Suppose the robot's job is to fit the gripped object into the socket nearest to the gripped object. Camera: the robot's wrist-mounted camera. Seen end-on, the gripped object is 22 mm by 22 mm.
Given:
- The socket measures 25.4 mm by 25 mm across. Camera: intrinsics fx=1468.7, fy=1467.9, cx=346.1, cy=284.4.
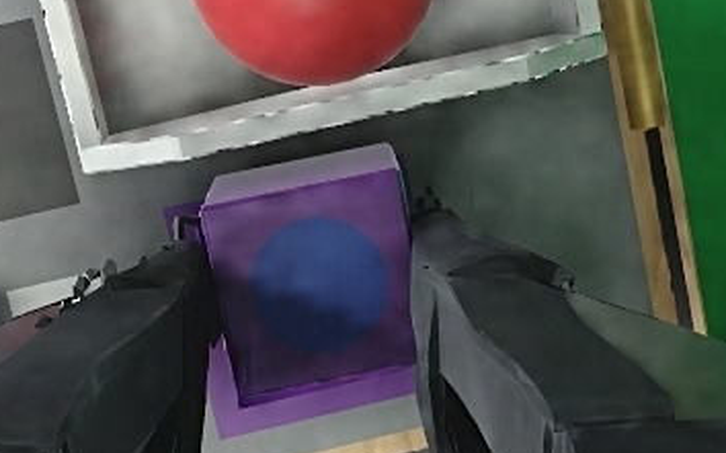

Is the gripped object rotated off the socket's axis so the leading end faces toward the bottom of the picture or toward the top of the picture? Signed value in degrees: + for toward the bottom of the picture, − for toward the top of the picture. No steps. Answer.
-2

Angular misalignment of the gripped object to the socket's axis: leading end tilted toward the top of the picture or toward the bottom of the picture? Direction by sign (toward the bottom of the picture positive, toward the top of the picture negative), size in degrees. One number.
-2
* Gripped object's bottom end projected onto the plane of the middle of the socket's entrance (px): [311, 231]

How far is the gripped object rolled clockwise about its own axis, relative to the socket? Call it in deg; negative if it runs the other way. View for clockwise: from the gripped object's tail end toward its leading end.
0

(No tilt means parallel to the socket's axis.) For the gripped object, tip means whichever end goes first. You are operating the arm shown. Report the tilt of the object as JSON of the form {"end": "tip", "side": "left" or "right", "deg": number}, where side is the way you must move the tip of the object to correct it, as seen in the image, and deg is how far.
{"end": "tip", "side": "left", "deg": 5}
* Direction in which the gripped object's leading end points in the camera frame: [-0.02, -0.22, 0.97]
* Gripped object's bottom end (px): [318, 245]
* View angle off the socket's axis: 12°

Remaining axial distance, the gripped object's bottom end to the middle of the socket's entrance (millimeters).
Hard to tell from nearly end-on: roughly 8 to 28 mm. A look from the side would settle it.

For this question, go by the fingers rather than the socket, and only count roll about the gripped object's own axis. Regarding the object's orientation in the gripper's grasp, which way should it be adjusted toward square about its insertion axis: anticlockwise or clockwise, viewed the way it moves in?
Clockwise

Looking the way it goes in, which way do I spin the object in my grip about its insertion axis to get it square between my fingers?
Clockwise
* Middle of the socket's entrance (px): [310, 298]
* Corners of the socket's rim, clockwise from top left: [194, 227], [385, 186], [421, 368], [235, 409]

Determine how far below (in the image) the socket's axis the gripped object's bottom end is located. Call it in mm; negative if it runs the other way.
-9
